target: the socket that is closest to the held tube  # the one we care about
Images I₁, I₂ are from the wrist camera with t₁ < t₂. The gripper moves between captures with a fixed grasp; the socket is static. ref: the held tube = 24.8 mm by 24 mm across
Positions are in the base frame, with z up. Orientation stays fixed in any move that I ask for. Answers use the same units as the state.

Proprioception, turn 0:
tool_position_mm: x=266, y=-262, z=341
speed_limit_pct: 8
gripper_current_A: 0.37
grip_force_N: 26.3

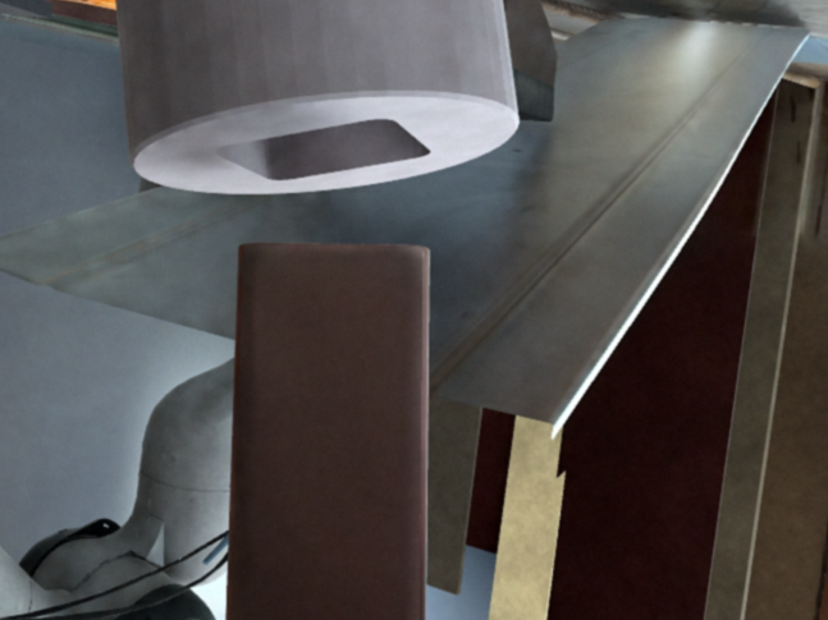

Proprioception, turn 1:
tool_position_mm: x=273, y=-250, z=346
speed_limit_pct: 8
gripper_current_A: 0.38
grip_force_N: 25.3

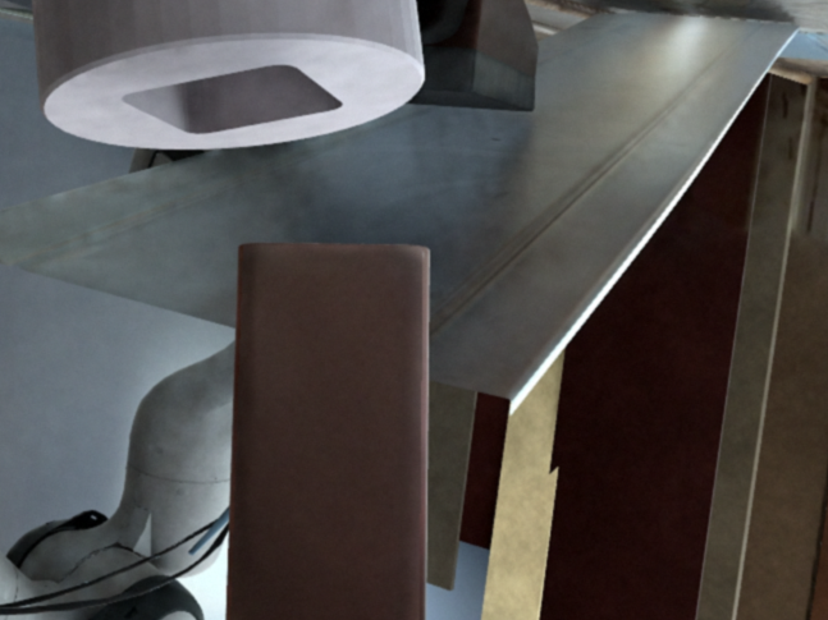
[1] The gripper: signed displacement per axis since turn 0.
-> x=7, y=12, z=5
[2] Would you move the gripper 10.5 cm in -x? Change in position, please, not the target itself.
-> x=-105, y=0, z=0
